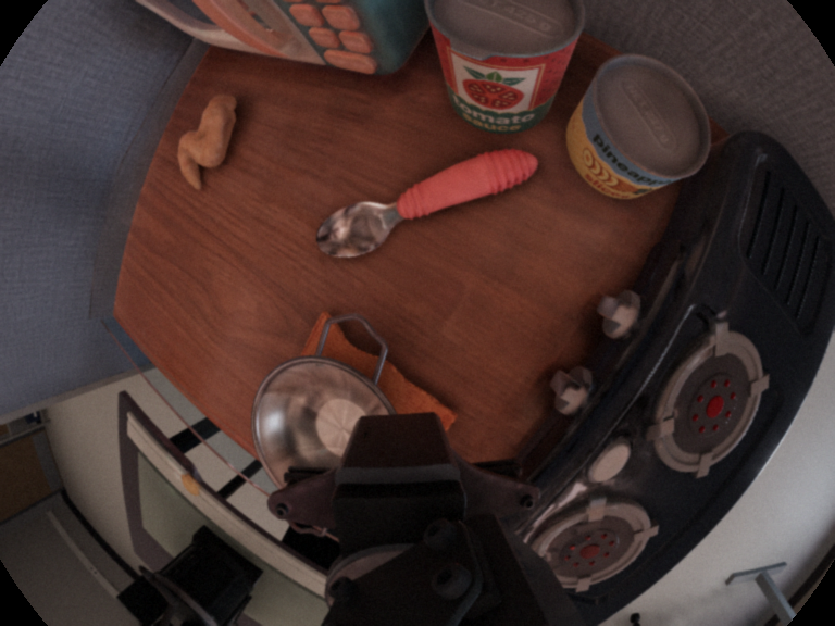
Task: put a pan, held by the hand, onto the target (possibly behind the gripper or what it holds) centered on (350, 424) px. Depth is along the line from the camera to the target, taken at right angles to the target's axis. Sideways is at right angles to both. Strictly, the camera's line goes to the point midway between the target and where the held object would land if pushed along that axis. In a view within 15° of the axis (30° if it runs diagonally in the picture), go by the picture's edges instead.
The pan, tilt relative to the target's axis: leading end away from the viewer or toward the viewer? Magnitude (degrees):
5 deg away

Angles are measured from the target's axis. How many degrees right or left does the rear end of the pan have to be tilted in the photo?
7° right.

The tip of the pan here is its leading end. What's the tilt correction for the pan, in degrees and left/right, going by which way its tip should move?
7° left

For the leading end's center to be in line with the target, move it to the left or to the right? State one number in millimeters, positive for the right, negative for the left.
1.6

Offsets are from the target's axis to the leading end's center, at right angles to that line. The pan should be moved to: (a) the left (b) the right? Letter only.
b
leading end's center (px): (343, 428)
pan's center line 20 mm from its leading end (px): (328, 439)
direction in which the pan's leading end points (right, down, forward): [0.23, 0.00, 0.97]
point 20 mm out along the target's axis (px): (338, 438)
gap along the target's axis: 9.2 mm
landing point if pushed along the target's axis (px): (349, 422)
